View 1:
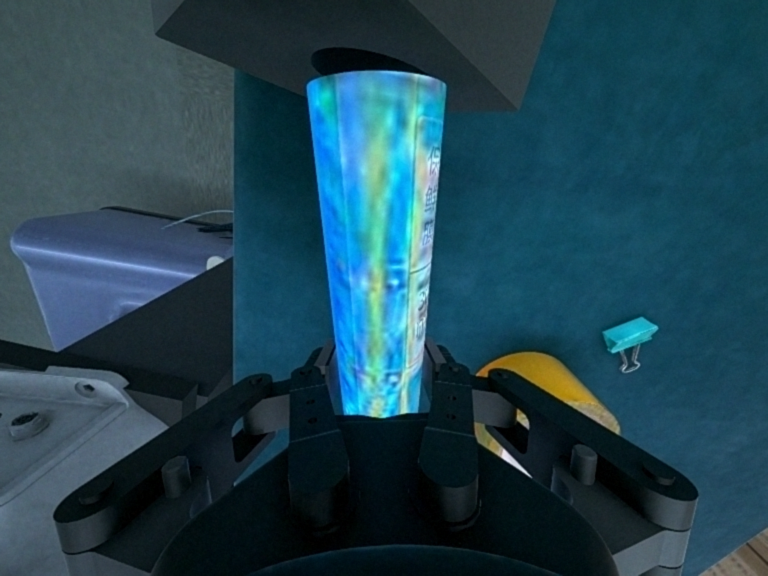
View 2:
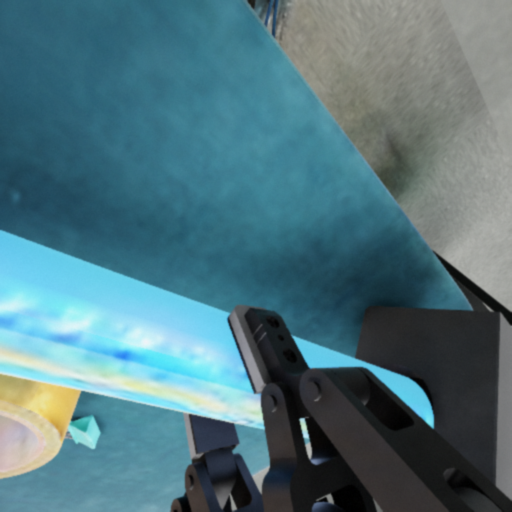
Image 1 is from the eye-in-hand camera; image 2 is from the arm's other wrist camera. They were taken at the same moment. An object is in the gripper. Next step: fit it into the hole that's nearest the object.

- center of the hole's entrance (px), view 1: (377, 81)
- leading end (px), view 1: (376, 88)
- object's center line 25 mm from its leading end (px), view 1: (377, 169)
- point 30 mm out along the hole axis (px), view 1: (364, 169)
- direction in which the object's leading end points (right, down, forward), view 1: [0.00, -0.89, -0.46]
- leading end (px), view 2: (397, 413)
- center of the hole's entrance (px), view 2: (393, 400)
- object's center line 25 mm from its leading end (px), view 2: (369, 405)
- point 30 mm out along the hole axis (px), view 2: (369, 388)
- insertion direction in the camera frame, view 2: [0.72, 0.50, 0.49]
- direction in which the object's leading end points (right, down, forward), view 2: [0.85, 0.39, 0.36]
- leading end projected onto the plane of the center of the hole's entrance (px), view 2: (400, 415)
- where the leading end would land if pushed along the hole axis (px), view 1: (379, 72)
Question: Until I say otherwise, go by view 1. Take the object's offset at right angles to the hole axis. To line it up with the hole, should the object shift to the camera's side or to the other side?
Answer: the other side
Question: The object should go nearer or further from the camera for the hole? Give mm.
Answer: Further, 9.1 mm.
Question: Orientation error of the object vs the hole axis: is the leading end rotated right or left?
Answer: left
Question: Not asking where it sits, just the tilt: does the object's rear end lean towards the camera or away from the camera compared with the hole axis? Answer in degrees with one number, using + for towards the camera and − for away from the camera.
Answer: -3
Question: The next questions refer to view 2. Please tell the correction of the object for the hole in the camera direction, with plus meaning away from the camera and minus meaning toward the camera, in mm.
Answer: +6.8 mm
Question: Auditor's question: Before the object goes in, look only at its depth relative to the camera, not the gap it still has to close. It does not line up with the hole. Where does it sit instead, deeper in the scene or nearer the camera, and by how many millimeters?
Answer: Nearer the camera, 6.8 mm
